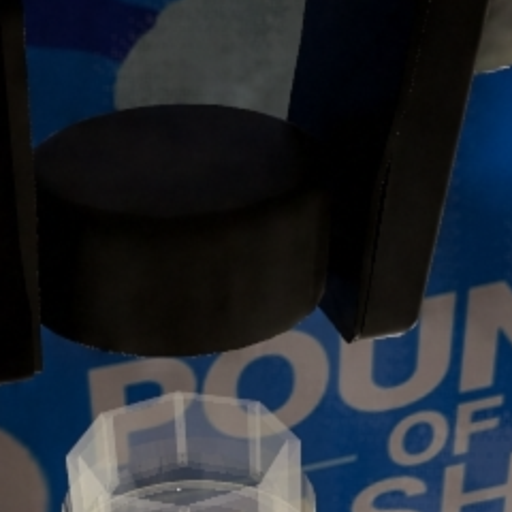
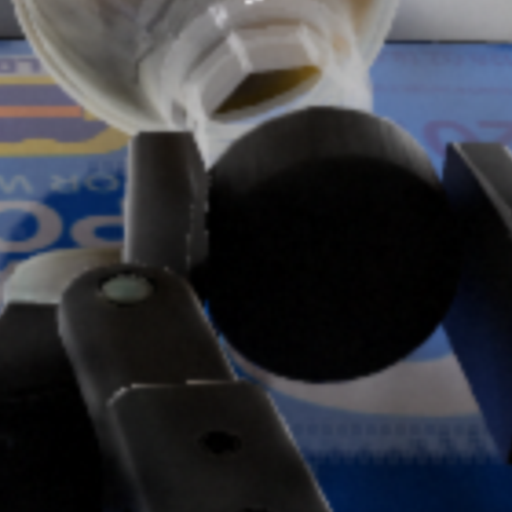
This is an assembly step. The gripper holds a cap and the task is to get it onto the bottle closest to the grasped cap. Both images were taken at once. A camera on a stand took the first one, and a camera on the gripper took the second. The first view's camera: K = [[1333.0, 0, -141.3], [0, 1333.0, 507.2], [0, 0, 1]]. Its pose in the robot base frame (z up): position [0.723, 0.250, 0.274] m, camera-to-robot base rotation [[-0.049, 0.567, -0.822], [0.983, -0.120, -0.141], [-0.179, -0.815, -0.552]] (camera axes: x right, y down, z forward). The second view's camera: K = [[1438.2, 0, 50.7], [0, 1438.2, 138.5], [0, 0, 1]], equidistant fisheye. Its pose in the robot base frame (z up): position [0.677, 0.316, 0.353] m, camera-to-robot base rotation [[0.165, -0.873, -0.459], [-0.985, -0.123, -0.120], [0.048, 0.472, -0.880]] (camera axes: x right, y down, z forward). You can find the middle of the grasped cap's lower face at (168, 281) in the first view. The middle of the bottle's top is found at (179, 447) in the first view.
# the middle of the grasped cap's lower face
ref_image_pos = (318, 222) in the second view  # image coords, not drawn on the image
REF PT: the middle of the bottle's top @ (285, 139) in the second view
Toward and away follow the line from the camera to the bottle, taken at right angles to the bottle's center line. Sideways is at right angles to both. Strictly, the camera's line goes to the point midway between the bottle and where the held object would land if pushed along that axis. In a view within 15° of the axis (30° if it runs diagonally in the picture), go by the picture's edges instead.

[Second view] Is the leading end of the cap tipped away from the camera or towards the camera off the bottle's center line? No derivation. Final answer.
Away
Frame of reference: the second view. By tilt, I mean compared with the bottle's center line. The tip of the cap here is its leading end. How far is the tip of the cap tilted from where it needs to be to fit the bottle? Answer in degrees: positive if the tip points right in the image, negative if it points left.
+2°
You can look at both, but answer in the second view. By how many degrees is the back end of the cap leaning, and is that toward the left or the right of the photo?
2°, toward the left.
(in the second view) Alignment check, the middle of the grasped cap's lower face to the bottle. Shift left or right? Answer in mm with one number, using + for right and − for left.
0
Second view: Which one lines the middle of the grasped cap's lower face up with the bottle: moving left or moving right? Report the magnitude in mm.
0 mm
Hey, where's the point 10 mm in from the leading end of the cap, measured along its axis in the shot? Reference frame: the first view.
(171, 188)
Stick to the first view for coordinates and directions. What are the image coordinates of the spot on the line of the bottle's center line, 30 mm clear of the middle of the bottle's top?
(165, 185)
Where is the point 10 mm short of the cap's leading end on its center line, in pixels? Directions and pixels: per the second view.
(332, 264)
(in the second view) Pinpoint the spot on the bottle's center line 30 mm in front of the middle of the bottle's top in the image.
(336, 268)
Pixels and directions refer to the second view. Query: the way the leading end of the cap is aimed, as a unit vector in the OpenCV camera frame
[0.01, -0.42, 0.91]
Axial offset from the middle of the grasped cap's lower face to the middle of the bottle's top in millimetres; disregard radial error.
20 mm
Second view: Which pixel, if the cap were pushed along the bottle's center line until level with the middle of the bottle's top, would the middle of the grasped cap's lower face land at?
(286, 141)
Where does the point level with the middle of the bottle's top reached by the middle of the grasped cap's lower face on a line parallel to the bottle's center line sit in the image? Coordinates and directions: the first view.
(177, 446)
